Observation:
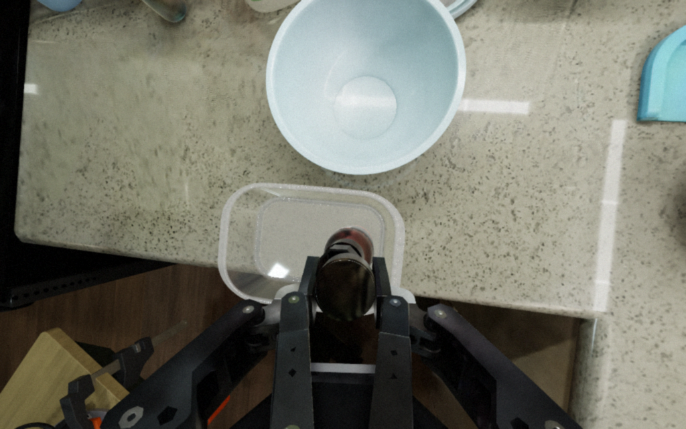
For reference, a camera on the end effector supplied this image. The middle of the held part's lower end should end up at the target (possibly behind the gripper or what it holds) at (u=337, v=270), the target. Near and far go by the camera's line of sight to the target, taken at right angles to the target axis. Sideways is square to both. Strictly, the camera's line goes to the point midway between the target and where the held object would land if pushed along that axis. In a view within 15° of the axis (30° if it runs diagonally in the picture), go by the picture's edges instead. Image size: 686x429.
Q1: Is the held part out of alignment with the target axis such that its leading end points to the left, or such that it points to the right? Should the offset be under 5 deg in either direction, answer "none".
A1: none
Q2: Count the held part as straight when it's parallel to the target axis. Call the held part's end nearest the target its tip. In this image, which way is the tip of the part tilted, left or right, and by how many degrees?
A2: Left, 3 degrees
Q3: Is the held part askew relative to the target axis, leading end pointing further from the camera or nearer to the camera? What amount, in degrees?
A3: 4 deg further
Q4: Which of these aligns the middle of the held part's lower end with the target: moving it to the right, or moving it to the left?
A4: left
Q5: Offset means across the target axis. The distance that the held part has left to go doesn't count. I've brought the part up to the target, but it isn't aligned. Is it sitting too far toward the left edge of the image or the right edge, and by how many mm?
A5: The right edge, 8.1 mm
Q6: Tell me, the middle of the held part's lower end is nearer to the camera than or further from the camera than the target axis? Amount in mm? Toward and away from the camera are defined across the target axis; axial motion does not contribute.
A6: 1.9 mm further
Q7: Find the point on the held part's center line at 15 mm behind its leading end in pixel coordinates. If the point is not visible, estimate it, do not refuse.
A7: [345, 285]
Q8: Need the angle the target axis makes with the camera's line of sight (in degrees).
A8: 15
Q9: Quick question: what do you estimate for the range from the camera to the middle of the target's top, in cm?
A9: 17.2 cm
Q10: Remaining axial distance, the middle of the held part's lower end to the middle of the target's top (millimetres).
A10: Can't tell exactly when looking along the axis: probably 0 to 6 mm. A look from the side would settle it.
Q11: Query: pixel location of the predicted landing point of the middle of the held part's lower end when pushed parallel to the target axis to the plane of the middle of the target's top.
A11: [347, 278]
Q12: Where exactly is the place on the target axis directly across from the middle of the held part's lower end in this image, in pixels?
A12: [336, 271]
